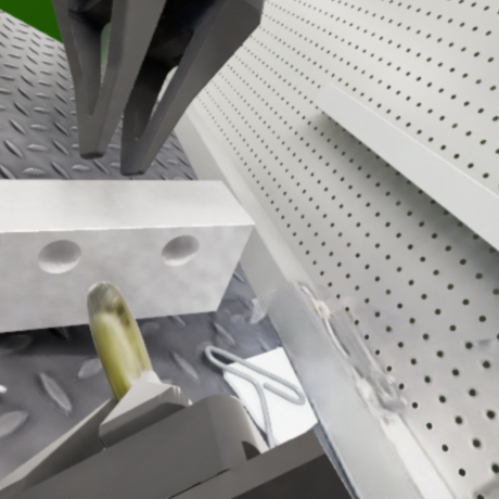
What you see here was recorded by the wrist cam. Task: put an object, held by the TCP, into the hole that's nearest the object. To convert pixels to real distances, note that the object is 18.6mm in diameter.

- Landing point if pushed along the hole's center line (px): (91,264)
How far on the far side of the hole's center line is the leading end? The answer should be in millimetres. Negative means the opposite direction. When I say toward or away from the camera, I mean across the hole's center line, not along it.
10
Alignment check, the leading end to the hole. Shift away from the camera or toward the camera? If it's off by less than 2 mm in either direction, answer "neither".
Toward
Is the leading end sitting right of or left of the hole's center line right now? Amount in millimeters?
Right, 13 mm
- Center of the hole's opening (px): (59,257)
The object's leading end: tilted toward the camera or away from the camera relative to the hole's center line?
Toward
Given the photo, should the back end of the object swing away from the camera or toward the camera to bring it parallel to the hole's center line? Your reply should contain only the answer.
Toward
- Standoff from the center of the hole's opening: 15 mm
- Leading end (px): (100,288)
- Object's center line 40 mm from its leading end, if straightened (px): (126,365)
